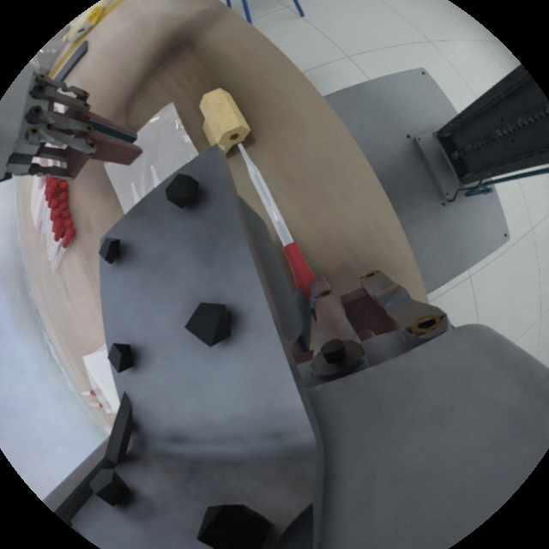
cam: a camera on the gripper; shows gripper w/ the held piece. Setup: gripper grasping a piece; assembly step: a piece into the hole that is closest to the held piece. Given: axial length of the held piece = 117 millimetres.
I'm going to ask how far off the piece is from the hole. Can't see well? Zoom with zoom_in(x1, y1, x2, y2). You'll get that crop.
zoom_in(200, 100, 300, 200)
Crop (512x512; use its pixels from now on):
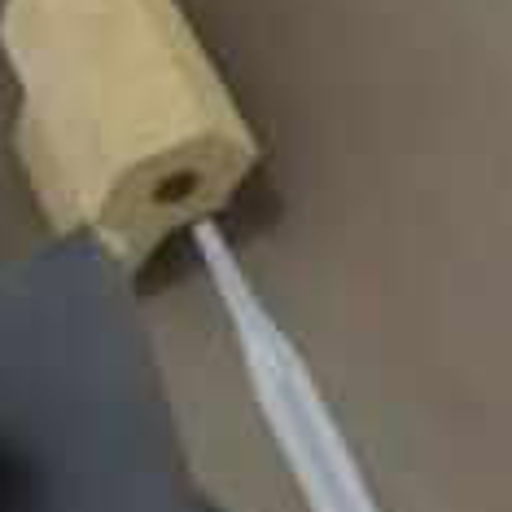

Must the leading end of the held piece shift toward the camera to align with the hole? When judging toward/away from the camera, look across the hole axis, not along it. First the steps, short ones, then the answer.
Leading end at (202, 227), hole at (175, 188)
Gap along the axis ≈ 6.1 mm
Pushed straight in, it lands at (185, 194)
Its miss has a component of 10.3 px away from the camera
Scale that way ≈ 3.52 px/mm
Offset = 10.3 / 3.52 = 2.9 mm
=> Yes

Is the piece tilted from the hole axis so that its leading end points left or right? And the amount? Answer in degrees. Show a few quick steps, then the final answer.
Leading end at (202, 227)
30 mm back along its center line: (293, 406)
If it were straight, that would be at (292, 405)
The difference has a component of 0.1 px left
At about 7.69 px/mm, that's 0.1 / 7.69 = 0.0 mm
Its rear end leans asin(0.0 / 30) = 0° that way
=> 0 degrees

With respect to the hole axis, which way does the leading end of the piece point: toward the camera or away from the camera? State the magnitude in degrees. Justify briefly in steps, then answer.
If it were straight, the piece would be seen about 61° from end-on
It's seen about 62° from end-on
Its rear end leans 62 - 61 = 1° away from the camera, so its leading end points toward the camera
=> Toward, 1 degree

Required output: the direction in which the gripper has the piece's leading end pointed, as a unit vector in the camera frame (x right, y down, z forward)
[-0.43, -0.90, -0.11]
